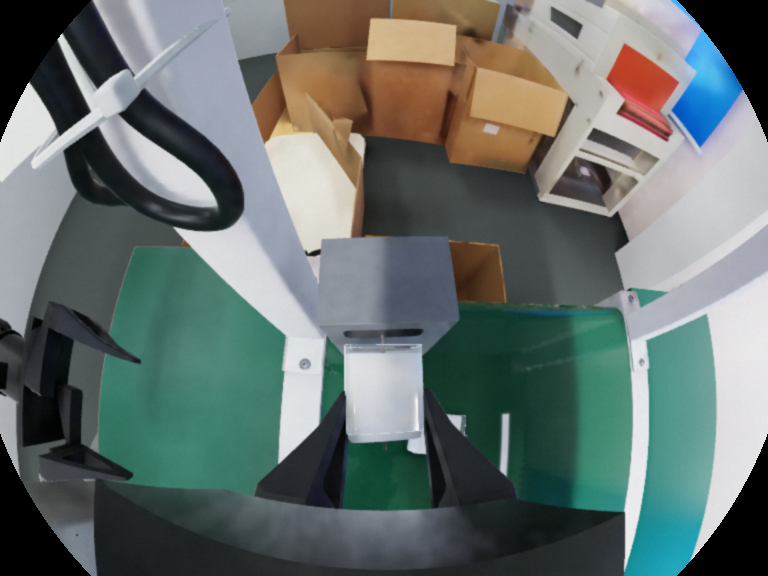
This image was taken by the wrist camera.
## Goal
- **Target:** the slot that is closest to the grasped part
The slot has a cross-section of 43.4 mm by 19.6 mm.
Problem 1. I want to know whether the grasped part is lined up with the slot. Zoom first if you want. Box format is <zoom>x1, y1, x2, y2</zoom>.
<zoom>270, 290, 460, 480</zoom>
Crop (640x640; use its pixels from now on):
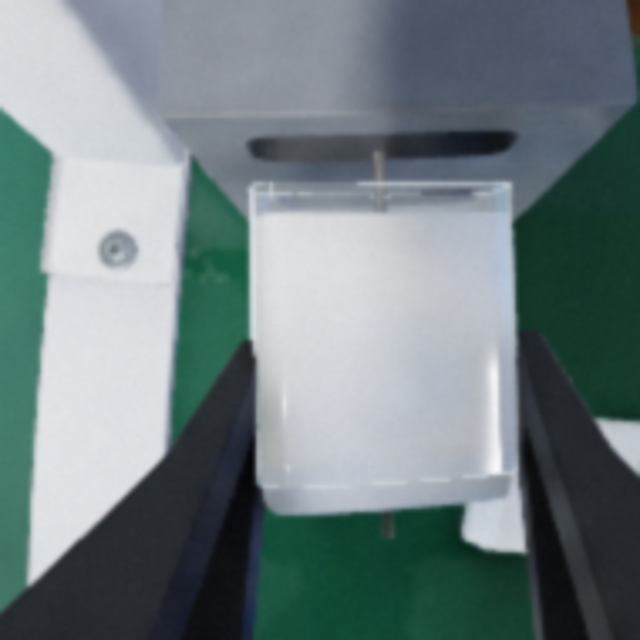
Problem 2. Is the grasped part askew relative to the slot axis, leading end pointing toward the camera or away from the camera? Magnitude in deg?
toward, 3°
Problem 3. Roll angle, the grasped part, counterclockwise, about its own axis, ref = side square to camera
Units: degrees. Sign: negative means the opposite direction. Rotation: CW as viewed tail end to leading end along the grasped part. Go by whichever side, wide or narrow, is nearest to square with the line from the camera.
-13
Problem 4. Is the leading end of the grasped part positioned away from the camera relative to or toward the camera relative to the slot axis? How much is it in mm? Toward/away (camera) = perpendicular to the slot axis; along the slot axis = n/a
Can't tell exactly from this view: probably between 3.0 mm toward and 8.0 mm away. I'd look again from closer, or from another side.
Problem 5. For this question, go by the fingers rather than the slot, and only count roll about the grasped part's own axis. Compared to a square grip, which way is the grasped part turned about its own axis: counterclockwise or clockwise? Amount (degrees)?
clockwise, 15°
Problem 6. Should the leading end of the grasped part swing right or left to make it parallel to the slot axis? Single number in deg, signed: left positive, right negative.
1
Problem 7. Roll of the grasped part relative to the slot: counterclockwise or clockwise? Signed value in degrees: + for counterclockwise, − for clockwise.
-12
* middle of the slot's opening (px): (381, 147)
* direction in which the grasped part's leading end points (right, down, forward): [-0.02, -0.95, 0.32]
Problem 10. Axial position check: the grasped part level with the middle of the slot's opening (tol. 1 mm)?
yes
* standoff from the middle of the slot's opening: 0.2 mm
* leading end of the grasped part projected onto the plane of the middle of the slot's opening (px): (379, 149)
